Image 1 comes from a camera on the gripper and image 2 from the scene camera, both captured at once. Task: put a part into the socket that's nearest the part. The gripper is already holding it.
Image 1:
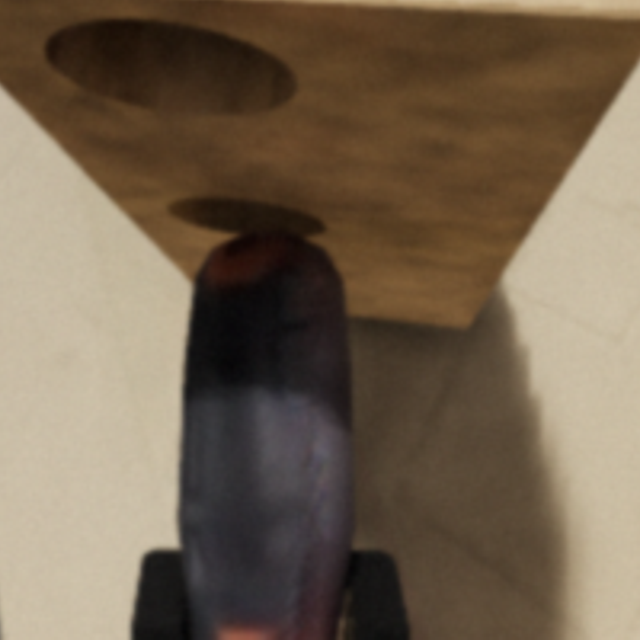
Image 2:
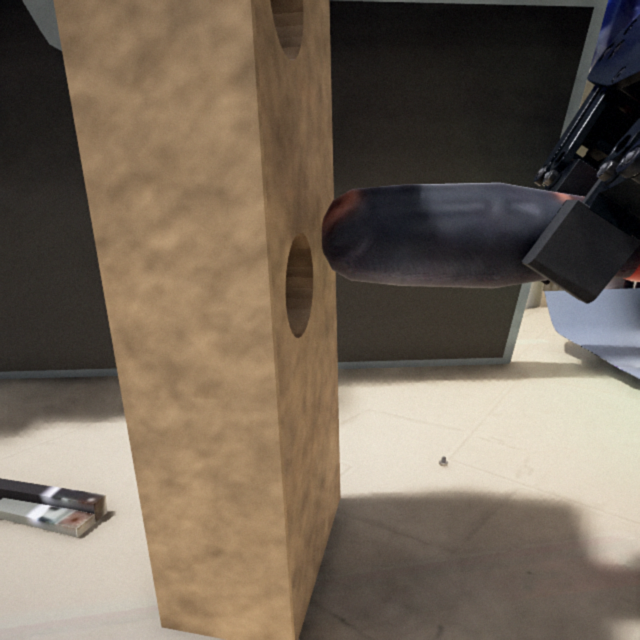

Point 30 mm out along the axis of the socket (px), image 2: (407, 288)
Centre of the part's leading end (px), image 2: (322, 235)
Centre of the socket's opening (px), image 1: (246, 219)
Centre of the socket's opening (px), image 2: (300, 285)
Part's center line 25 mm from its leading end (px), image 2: (411, 235)
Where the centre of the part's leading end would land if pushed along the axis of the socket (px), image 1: (271, 204)
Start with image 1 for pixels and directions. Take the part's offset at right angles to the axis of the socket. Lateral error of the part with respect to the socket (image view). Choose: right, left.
Right
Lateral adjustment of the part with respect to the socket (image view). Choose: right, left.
Left
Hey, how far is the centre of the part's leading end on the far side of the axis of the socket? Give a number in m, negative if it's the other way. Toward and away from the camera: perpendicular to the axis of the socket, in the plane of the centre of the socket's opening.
-0.0139
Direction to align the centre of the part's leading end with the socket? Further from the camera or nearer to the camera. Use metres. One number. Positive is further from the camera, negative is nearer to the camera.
+0.0139
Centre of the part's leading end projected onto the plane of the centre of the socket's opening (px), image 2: (304, 235)
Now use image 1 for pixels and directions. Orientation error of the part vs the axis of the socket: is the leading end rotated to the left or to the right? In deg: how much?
7° left
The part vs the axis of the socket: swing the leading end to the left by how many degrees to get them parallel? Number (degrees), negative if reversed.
-7
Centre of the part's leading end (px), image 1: (267, 233)
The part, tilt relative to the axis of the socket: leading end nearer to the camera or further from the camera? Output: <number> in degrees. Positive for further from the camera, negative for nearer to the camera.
0
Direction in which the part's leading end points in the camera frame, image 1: [0.01, -0.97, 0.26]
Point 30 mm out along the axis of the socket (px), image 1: (225, 381)
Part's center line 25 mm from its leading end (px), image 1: (268, 381)
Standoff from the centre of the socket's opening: 0.0052 m
